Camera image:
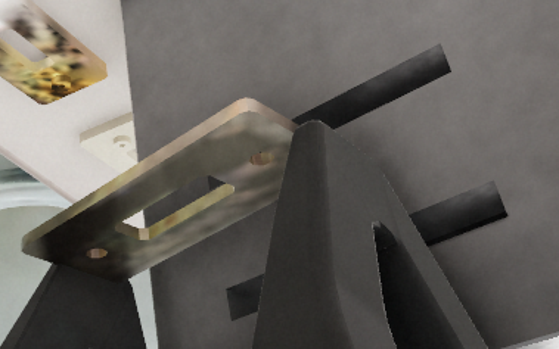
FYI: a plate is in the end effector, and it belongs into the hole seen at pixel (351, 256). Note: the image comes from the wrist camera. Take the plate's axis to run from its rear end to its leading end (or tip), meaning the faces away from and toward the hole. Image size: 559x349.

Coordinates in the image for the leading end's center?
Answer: [220, 224]
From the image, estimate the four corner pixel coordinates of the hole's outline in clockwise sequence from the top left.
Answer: [226, 288], [493, 180], [508, 216], [231, 321]
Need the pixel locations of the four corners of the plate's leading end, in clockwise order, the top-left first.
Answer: [116, 273], [343, 150], [347, 163], [117, 285]
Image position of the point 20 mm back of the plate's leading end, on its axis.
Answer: [122, 182]
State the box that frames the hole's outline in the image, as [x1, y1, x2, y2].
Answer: [226, 180, 508, 321]
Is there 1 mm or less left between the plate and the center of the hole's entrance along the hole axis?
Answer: no
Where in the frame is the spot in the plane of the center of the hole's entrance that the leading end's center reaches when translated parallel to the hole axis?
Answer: [300, 256]
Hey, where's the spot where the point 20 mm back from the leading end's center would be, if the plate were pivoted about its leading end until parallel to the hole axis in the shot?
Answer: [128, 186]
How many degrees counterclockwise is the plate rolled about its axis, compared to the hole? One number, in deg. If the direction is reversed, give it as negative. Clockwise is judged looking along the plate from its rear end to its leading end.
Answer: 2
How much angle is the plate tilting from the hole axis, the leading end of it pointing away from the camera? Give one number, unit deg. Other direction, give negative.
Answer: -4
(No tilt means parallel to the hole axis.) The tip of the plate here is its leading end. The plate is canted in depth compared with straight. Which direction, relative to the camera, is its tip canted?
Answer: Toward the camera
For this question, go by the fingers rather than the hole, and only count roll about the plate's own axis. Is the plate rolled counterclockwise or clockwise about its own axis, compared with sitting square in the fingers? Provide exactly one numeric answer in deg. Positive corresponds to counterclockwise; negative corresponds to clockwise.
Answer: 2
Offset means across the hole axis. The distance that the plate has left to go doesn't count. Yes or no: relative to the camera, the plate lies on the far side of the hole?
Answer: Yes
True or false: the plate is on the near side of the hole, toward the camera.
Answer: False
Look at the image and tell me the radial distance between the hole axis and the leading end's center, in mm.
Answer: 9.6 mm
